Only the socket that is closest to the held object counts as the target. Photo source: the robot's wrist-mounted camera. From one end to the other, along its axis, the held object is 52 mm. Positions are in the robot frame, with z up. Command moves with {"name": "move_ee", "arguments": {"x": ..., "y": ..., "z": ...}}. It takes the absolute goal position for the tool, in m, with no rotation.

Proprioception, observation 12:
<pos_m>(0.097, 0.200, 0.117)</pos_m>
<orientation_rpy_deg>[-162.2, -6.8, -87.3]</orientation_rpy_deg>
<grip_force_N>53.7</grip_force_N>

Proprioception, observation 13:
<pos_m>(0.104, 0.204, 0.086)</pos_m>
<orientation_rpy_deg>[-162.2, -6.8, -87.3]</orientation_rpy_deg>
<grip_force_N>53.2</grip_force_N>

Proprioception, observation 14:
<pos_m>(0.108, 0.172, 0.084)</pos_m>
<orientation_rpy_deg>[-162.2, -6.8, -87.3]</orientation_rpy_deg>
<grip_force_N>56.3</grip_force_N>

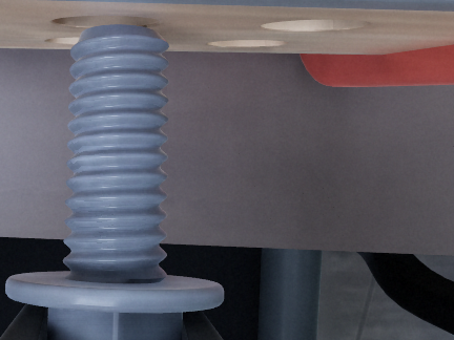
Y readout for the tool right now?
0.172 m

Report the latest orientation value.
[-162.2, -6.8, -87.3]

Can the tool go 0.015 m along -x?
{"name": "move_ee", "arguments": {"x": 0.093, "y": 0.172, "z": 0.084}}
